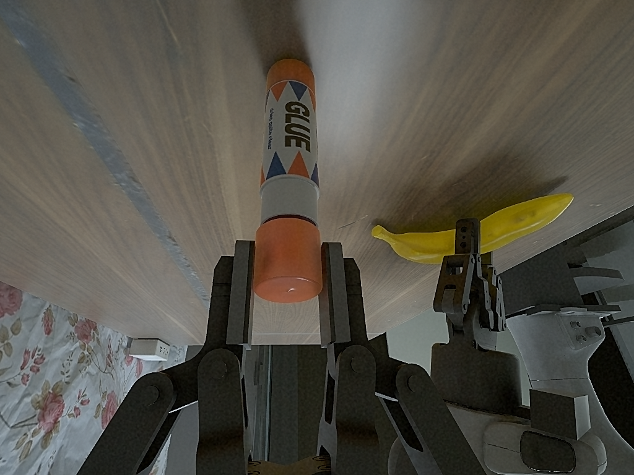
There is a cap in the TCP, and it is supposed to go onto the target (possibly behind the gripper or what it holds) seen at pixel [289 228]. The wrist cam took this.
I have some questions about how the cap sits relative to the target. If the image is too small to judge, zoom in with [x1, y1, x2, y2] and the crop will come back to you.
[230, 170, 370, 310]
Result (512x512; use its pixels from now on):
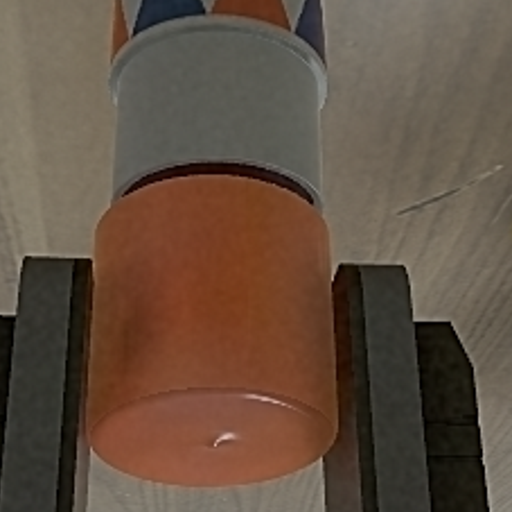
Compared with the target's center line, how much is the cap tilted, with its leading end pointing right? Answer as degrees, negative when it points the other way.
-1
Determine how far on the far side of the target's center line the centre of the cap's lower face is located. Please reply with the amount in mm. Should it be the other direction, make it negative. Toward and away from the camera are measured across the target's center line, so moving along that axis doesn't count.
+0.4
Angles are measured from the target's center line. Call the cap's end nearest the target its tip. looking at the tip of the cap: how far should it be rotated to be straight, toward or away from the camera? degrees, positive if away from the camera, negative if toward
-6°
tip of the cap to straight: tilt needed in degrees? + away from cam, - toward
-6°
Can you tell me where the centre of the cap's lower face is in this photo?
x=213, y=244
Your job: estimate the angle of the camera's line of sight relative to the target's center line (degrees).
61
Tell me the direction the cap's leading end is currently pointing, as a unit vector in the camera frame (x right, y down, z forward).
[-0.05, -0.84, 0.54]
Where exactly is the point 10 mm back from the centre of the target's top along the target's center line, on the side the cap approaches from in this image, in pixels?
x=217, y=291
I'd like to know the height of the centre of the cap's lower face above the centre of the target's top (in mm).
3.8
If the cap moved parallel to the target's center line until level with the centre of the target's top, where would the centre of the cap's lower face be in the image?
x=213, y=214
